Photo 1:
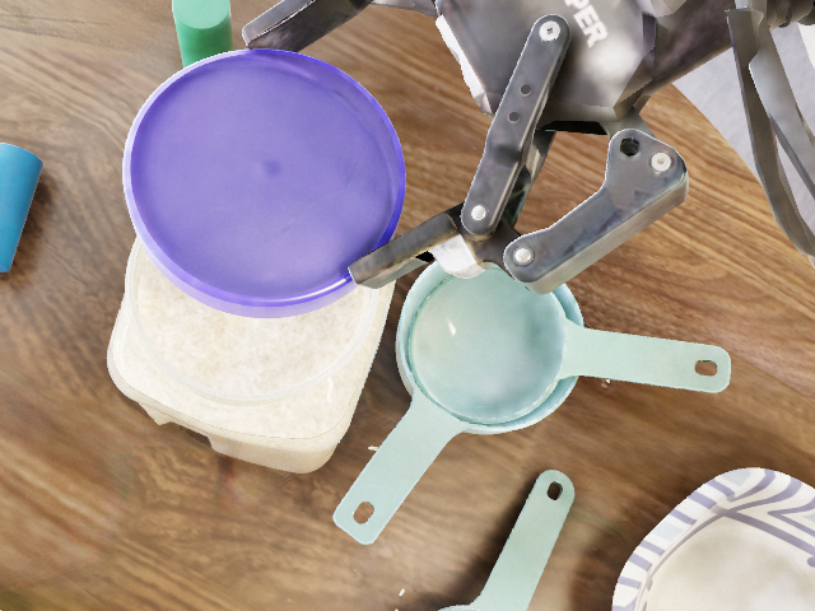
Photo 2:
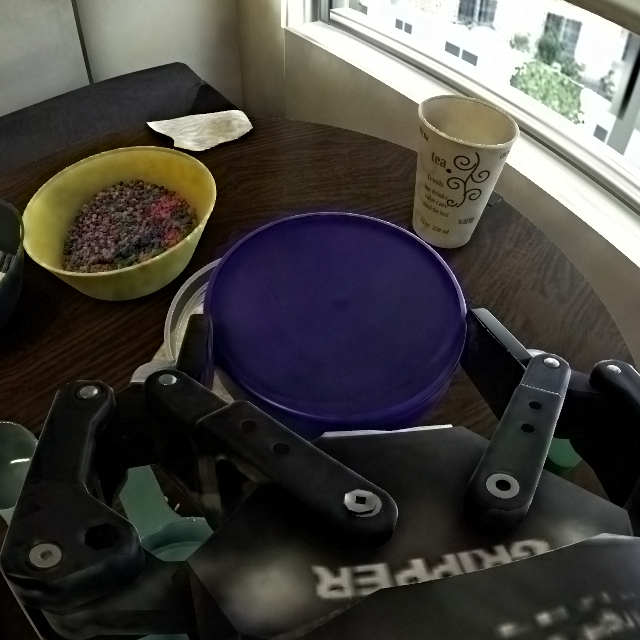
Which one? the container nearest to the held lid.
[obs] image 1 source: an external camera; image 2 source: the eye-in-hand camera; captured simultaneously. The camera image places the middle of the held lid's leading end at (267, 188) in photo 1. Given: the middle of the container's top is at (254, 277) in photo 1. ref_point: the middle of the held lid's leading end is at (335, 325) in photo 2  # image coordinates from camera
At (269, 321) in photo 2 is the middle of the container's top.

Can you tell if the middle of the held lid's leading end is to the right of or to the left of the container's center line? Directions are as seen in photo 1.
Right
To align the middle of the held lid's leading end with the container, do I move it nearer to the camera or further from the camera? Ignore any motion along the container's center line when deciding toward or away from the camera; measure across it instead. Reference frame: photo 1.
Nearer
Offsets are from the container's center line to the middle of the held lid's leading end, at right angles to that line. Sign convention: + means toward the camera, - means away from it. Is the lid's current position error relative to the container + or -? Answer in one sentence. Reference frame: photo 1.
The error is -.
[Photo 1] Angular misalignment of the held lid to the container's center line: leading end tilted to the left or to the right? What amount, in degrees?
1° left
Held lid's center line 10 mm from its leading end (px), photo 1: (267, 176)
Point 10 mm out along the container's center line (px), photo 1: (253, 269)
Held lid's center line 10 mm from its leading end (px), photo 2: (338, 308)
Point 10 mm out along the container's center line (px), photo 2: (269, 305)
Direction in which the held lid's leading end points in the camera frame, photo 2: [0.02, 0.69, 0.72]
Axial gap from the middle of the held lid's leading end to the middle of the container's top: 1.51 cm
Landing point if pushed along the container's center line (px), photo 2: (332, 348)
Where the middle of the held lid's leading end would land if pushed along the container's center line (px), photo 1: (268, 204)
